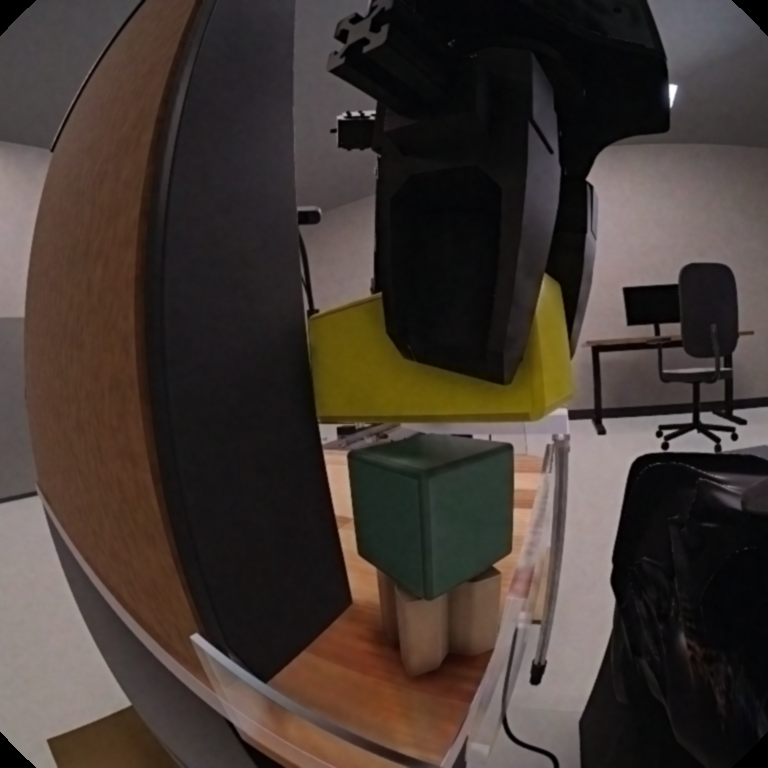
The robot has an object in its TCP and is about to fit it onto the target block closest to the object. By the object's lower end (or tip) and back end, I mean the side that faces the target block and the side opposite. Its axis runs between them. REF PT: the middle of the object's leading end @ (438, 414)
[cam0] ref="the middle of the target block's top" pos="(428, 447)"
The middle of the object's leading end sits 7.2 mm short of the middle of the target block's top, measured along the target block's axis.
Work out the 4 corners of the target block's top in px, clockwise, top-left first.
(344, 450), (432, 431), (516, 441), (421, 472)

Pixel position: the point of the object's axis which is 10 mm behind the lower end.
(434, 373)

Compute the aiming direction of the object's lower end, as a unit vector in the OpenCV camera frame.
[0.10, 0.99, 0.01]

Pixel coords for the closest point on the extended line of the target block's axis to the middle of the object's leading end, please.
(426, 417)

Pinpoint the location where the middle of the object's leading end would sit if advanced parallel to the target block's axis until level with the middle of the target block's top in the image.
(440, 443)

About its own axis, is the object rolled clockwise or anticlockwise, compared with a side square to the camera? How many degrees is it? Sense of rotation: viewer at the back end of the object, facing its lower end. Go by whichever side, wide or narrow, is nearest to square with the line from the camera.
clockwise, 33 deg

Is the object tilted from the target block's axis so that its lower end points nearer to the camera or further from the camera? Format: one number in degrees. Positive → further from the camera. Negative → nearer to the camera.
-1

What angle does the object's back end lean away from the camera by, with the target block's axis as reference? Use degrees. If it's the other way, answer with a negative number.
+1

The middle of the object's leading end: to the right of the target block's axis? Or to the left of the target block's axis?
right

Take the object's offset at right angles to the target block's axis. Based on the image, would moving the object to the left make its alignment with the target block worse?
No

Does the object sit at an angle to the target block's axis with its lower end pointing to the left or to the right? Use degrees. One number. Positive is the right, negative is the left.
+1

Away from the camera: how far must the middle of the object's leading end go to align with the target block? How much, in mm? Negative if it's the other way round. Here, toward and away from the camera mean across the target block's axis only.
-3.2

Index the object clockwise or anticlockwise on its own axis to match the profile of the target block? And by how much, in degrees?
clockwise, 14 deg

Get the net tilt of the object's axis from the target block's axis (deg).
2 deg
